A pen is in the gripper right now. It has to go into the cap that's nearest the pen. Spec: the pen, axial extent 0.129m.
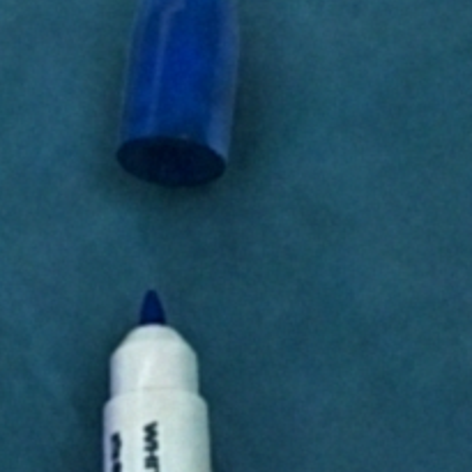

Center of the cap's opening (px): (170, 164)
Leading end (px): (151, 293)
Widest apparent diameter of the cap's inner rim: 80 px
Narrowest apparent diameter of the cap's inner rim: 36 px
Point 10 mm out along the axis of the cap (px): (164, 219)
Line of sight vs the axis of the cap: 65 degrees
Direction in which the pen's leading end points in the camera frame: [-0.04, -0.93, 0.36]
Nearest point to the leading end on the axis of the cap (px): (154, 308)
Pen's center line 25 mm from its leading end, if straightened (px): (133, 448)
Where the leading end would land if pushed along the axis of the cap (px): (168, 141)
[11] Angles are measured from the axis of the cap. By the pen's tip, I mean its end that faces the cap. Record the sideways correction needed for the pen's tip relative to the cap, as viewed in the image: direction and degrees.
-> Right, 7°
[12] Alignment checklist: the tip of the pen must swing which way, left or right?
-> right
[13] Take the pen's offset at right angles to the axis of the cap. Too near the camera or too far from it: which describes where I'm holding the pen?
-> Too near the camera.
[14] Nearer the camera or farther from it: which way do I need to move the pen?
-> Farther from it.
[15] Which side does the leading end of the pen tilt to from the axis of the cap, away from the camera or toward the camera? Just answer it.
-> Away
